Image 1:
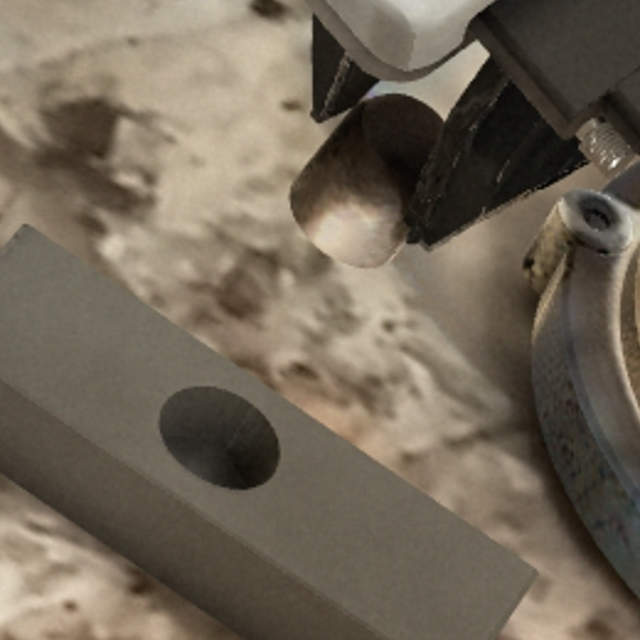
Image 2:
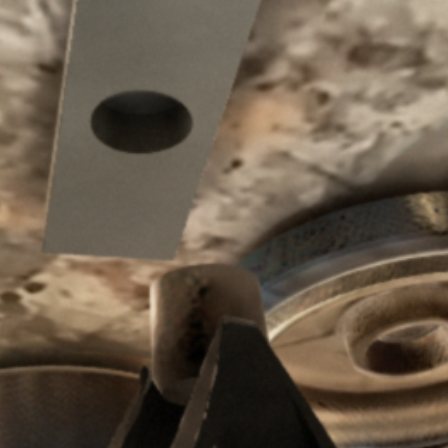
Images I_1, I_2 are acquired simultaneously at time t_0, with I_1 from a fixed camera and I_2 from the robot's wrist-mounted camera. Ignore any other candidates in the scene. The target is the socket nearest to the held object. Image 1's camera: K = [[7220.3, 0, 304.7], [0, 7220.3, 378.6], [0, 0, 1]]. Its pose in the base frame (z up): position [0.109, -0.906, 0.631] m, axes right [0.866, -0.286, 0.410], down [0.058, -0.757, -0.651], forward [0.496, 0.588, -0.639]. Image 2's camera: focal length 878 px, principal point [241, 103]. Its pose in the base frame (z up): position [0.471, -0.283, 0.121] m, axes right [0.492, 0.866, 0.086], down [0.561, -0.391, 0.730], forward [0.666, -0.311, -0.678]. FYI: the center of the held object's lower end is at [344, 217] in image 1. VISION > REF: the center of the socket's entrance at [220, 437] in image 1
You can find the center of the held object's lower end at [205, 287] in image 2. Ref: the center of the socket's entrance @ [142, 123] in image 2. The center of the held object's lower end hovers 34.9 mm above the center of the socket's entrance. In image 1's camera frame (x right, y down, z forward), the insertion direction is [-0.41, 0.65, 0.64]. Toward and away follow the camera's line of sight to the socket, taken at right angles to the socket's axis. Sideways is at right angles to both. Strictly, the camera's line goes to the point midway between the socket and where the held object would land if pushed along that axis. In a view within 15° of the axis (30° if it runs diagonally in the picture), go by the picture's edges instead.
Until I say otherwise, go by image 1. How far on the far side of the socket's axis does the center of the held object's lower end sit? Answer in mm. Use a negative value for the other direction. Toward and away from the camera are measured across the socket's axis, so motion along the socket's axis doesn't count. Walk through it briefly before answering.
Image 1: leading end at [344, 217], socket at [220, 437]
Image 2: leading end at [205, 287], socket at [142, 123]
Let g be the gap along the axis, d the offset away from image 1's camera, and s the offset to the right in image 1
s ≈ -1.4 mm
In image 1 it looks 32.7 mm out along the axis: 0.76 g + 0.65 d = 32.7
In image 2 it looks 9.5 mm across the axis (right is positive): 0.99 d - 0.1 s = 9.5
Solving: g = 34.9 mm, d = 9.5 mm
So: 9.5

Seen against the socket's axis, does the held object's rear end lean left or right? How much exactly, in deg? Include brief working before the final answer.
Leading end at [344, 217]
10 mm back along its center line: [383, 169]
If it were straight, that would be at [376, 165]
The difference has a component of 8.2 px right
At about 7.77 px/mm, that's 8.2 / 7.77 = 1.1 mm
Its rear end leans asin(1.1 / 10) = 6° that way, so its leading end points left
So: Right, 6 degrees
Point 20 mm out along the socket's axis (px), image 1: [282, 337]
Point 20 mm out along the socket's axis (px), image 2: [143, 212]
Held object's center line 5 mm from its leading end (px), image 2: [207, 318]
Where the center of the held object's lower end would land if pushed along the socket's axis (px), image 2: [194, 121]
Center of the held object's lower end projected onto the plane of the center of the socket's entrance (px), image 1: [235, 392]

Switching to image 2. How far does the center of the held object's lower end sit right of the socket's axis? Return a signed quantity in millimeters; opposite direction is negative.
9.5

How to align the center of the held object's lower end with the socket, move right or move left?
Left
